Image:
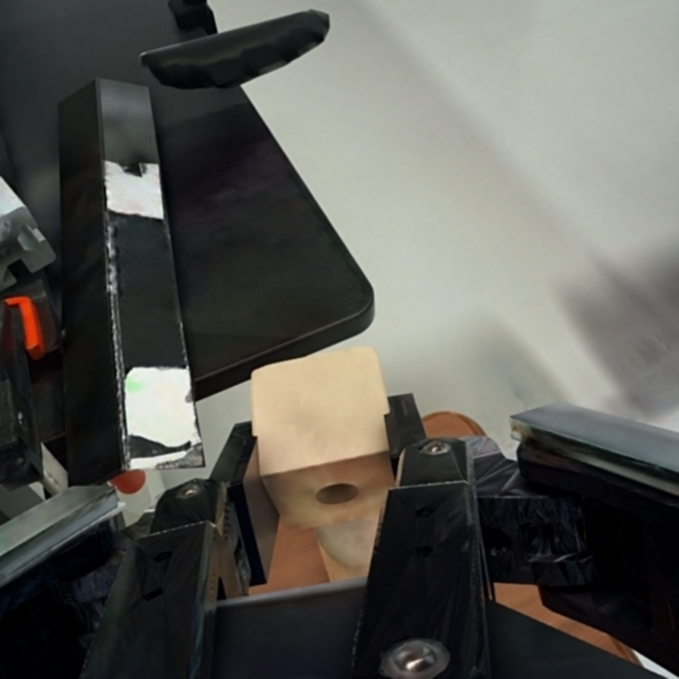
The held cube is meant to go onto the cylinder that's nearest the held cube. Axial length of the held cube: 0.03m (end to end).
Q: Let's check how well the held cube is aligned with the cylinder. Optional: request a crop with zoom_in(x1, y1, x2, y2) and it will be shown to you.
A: zoom_in(200, 390, 460, 650)
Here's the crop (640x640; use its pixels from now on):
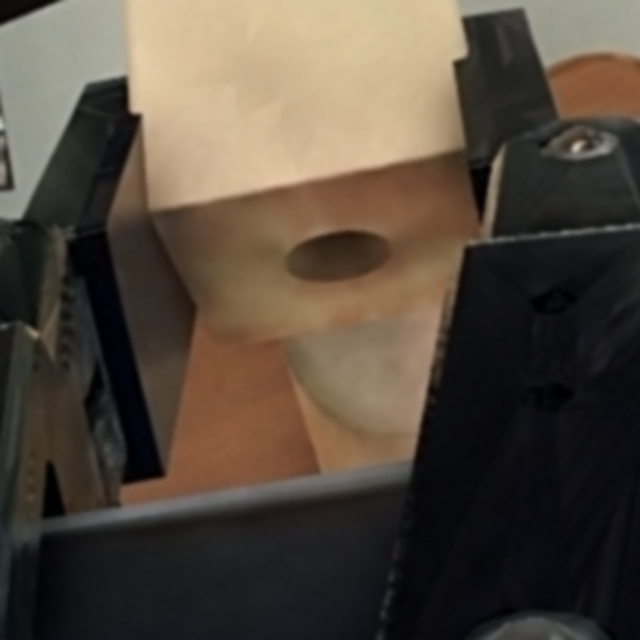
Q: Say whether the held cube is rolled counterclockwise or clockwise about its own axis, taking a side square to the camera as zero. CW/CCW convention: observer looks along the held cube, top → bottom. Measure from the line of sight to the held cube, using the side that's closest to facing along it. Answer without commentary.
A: Clockwise
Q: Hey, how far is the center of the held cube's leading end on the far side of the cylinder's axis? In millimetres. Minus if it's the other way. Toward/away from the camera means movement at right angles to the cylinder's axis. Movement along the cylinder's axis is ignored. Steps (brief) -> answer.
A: Bottom at (345, 195), cylinder at (407, 306)
Gap along the axis ≈ 23.1 mm
Pushed straight on, it lands at (363, 288)
Its miss has a component of 25.9 px away from the camera
Scale that way ≈ 8.52 px/mm
Offset = 25.9 / 8.52 = 3.0 mm
Final answer: +3.0
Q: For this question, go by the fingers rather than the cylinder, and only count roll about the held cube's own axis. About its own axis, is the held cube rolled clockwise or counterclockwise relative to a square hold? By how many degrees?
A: Counterclockwise, 1°
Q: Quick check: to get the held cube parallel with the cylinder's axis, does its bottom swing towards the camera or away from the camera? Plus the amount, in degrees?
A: Away, 1°
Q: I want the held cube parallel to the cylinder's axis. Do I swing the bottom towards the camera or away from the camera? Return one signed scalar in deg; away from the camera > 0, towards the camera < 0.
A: +1
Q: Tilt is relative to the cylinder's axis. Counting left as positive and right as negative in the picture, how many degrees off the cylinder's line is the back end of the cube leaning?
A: 4°
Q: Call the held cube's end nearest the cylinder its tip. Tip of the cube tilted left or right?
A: Right
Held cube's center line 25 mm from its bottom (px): (301, 68)
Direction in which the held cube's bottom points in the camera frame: [0.16, 0.60, 0.78]
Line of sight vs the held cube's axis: 28°
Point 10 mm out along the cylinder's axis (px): (401, 269)
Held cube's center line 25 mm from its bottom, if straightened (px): (321, 68)
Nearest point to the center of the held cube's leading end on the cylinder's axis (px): (393, 214)
